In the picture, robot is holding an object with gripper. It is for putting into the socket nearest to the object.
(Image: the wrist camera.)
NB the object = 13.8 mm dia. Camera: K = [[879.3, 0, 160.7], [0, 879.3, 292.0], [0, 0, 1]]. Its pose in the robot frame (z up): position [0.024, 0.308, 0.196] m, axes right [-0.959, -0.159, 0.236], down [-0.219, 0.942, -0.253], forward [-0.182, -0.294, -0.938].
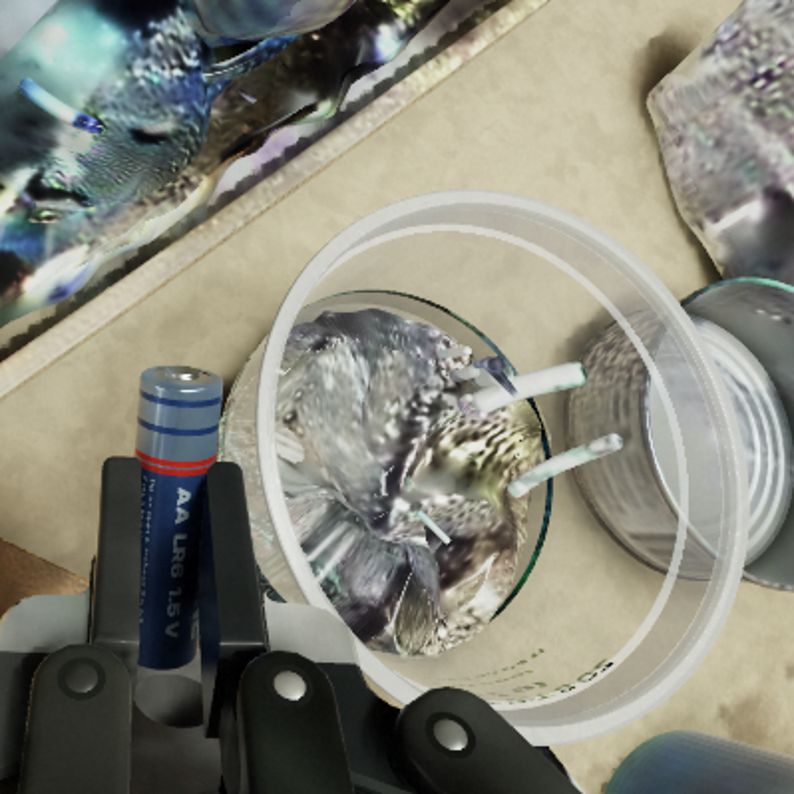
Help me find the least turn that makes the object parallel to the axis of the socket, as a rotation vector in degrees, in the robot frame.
[-1, -2, -3]
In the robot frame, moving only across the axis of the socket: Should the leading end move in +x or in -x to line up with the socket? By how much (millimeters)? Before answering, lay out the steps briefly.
Move right ≈ 4.3 mm, along [-0.96, 0.01, 0.26]
Move away from the camera ≈ 2.3 mm, along [-0.24, -0.45, -0.86]
x: 4.3 × -0.96 + 2.3 × -0.24 = -4.7 mm
Answer: -x, 4.7 mm
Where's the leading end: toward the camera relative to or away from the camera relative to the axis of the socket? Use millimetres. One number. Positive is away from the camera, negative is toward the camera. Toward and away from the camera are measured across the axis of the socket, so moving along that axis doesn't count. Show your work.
Leading end at (158, 648), socket at (175, 699)
Gap along the axis ≈ 10.5 mm
Pushed straight in, it lands at (149, 702)
Its miss has a component of 8.0 px toward the camera
Scale that way ≈ 3.5 px/mm
Offset = 8.0 / 3.5 = 2.3 mm
Answer: -2.3
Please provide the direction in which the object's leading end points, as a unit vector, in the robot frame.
[-0.17, 0.89, -0.42]
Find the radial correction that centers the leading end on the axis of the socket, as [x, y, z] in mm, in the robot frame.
[-4.7, -1.0, -0.8]
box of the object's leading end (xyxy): [118, 627, 197, 672]
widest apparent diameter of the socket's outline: 85 px
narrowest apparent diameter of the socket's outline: 52 px
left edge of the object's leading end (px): (119, 643)
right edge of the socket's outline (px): (217, 707)
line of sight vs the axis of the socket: 56°
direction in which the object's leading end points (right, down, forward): [-0.08, 0.98, 0.17]
